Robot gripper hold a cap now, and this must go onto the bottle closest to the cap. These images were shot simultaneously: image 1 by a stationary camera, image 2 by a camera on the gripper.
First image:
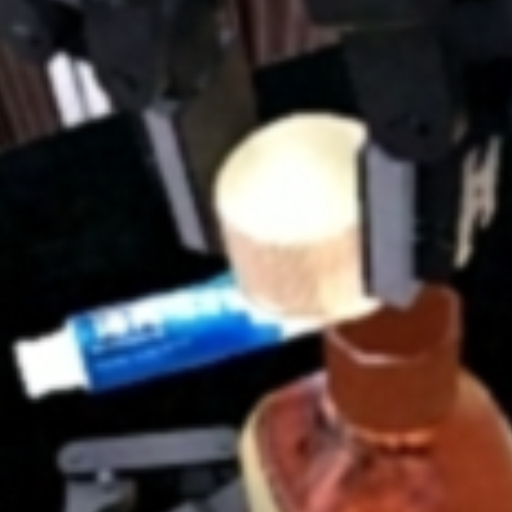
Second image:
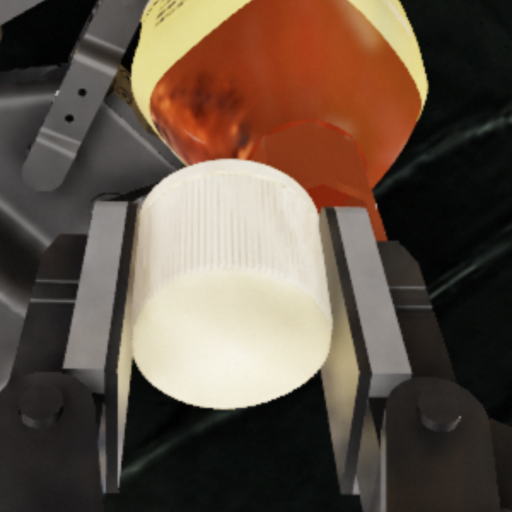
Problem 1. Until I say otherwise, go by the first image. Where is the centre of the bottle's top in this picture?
[390, 314]
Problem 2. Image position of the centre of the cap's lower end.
[318, 262]
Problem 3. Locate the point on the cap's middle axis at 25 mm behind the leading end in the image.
[301, 176]
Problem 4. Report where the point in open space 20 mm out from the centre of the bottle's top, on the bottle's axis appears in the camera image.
[392, 236]
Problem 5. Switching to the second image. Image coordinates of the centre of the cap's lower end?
[229, 228]
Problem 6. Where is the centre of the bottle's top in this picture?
[317, 238]
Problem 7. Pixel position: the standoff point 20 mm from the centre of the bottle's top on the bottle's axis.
[333, 311]
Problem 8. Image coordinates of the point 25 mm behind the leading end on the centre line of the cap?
[232, 344]
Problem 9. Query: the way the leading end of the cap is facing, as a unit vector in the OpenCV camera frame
[-0.03, -0.51, 0.86]
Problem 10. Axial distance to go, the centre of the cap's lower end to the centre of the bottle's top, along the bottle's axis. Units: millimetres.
3.8 mm
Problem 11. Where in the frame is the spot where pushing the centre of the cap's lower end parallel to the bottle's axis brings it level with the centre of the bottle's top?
[228, 216]
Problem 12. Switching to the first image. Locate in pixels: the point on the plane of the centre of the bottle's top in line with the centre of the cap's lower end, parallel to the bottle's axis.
[318, 276]
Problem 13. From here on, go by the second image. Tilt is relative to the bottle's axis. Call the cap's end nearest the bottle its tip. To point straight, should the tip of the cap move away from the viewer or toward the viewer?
away
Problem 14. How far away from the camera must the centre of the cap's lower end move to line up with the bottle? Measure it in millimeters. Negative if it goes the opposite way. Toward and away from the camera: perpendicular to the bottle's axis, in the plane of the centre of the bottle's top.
+6.9
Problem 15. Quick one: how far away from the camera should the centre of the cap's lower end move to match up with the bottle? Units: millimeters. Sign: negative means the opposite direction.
+6.9
